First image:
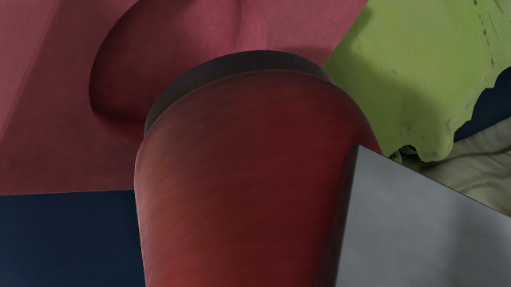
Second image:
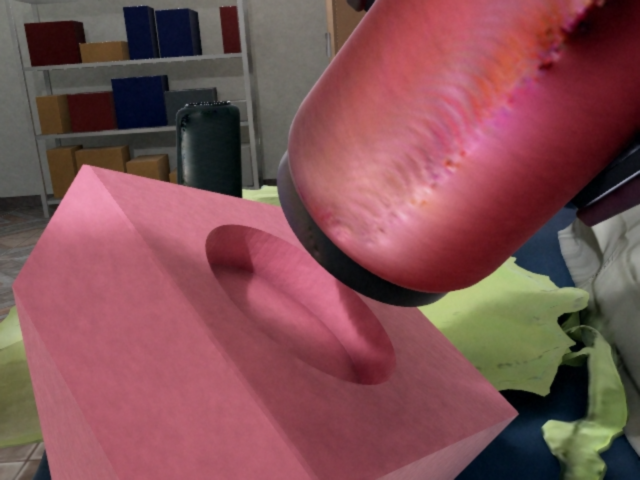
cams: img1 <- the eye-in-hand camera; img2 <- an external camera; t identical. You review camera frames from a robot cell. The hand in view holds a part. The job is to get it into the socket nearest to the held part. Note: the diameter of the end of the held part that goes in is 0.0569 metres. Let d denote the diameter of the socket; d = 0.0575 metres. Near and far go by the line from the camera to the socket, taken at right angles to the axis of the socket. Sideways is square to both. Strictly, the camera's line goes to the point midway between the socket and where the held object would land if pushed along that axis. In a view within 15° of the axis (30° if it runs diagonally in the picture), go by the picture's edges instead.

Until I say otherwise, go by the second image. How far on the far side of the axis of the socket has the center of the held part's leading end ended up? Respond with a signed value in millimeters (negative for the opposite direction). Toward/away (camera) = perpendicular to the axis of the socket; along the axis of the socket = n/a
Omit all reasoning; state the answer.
1.2
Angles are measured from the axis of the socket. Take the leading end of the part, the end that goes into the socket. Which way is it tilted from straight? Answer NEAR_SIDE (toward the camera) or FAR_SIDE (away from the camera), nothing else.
FAR_SIDE
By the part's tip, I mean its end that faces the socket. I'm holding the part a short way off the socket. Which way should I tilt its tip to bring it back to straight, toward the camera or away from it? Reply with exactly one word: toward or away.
toward
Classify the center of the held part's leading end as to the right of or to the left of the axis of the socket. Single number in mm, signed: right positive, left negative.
0.5
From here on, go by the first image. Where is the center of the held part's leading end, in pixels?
(245, 129)
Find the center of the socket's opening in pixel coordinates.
(187, 70)
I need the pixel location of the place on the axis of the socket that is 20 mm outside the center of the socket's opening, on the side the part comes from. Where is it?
(226, 112)
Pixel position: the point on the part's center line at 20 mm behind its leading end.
(262, 192)
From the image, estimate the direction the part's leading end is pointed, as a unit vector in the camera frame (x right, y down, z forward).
[-0.21, -0.74, 0.63]
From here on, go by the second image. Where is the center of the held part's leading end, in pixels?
(372, 215)
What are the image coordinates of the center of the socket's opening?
(304, 298)
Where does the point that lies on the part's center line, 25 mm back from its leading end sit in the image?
(434, 145)
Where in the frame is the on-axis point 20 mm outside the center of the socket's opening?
(351, 237)
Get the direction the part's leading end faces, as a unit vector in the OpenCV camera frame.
[-0.48, 0.58, 0.66]
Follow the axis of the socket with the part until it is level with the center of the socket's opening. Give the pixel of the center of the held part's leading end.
(307, 297)
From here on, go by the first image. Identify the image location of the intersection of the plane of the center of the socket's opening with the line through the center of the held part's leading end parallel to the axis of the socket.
(190, 70)
